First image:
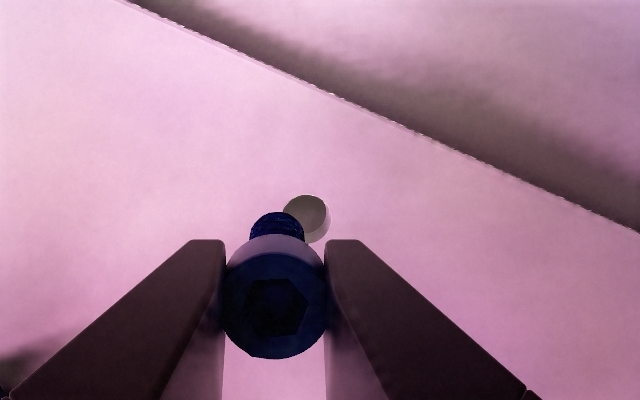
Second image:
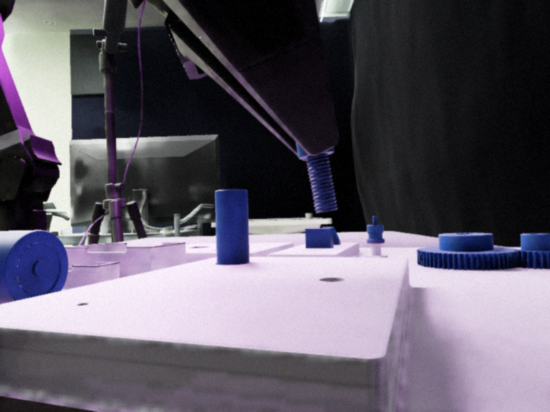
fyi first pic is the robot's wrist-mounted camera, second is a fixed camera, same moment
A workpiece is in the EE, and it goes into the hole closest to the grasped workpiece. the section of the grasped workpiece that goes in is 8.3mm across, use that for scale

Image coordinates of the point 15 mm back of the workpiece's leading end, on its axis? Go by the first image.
[275, 268]

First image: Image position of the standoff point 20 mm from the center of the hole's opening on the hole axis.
[309, 232]

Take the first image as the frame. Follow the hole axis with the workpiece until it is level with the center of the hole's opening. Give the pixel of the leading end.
[279, 220]

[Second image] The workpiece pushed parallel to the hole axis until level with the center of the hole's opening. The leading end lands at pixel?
[328, 277]

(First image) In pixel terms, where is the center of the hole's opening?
[306, 219]

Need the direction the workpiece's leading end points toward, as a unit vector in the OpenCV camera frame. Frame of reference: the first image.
[-0.04, -0.22, 0.97]

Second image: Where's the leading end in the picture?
[326, 211]

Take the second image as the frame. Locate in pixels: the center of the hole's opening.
[332, 279]

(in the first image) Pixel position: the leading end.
[277, 237]

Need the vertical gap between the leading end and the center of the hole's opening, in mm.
23

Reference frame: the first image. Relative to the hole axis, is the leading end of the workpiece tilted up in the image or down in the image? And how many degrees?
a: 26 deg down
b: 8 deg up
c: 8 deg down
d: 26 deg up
b

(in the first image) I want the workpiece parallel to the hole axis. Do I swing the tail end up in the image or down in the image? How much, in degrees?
8 deg up

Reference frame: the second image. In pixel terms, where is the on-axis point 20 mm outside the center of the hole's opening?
[330, 221]

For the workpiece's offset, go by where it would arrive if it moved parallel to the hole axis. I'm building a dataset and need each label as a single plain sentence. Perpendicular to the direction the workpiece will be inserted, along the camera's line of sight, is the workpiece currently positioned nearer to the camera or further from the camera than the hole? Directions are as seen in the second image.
It is positioned further from the camera.
